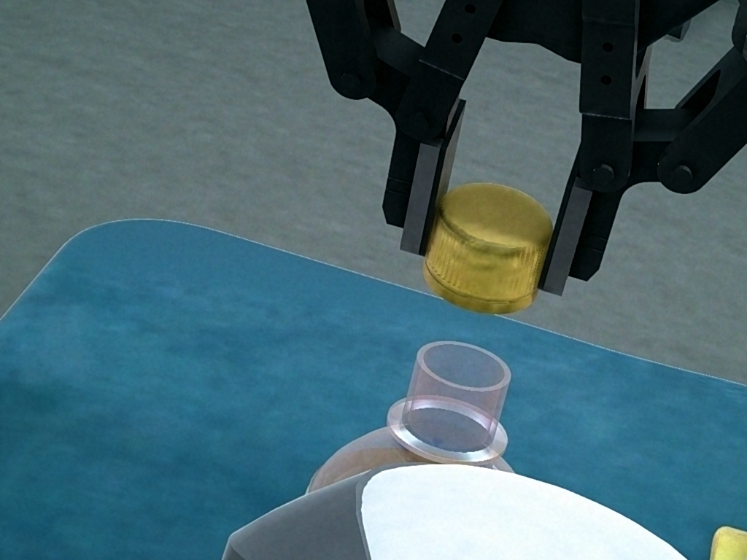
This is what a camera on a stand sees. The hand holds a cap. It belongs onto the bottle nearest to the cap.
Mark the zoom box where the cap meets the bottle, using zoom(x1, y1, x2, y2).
zoom(380, 170, 670, 460)
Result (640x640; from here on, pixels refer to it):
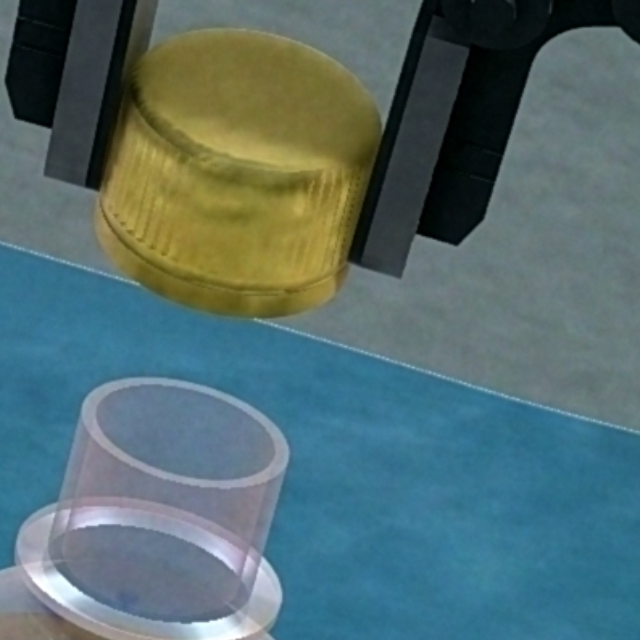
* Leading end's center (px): (222, 237)
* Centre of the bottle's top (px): (185, 431)
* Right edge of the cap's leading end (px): (350, 270)
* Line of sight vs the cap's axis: 55 degrees
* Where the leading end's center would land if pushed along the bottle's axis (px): (173, 419)
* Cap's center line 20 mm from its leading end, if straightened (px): (264, 87)
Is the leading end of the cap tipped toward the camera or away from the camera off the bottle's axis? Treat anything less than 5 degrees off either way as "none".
Away
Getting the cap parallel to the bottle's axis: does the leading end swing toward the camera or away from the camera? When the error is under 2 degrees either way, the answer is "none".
Toward
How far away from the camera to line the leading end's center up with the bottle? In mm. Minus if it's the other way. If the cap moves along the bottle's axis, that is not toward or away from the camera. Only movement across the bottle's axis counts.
-2.0
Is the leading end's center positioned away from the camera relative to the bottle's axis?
Yes
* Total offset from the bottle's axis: 2.7 mm
